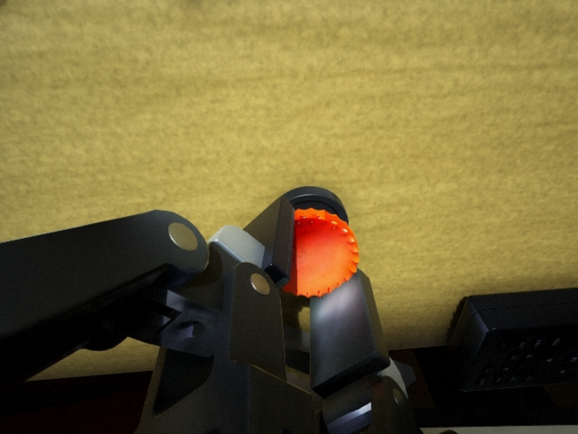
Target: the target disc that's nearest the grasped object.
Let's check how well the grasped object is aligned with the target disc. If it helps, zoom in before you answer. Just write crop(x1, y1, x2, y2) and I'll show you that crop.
crop(170, 130, 390, 350)
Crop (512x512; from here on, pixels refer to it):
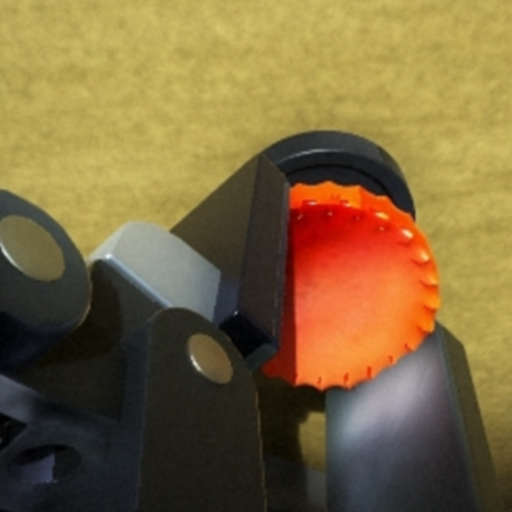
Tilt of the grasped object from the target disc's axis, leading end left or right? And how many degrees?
right, 6°
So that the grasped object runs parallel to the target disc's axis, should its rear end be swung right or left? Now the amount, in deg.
right, 6°
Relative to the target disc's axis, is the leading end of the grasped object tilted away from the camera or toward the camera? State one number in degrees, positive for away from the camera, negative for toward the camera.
8
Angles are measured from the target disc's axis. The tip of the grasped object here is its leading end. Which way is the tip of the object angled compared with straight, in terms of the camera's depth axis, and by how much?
Away from the camera, 8°
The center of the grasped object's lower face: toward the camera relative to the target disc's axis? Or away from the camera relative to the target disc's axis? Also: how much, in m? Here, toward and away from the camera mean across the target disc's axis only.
toward, 0.0065 m
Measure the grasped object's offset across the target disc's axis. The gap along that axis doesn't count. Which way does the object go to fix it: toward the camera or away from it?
Away from the camera, 6.5 mm.
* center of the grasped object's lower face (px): (325, 277)
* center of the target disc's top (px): (323, 230)
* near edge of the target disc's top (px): (309, 150)
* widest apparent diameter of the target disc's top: 188 px
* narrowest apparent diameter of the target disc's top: 149 px
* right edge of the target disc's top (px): (416, 213)
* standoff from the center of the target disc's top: 0.0198 m
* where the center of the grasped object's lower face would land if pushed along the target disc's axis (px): (312, 200)
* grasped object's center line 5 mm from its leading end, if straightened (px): (329, 300)
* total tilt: 10°
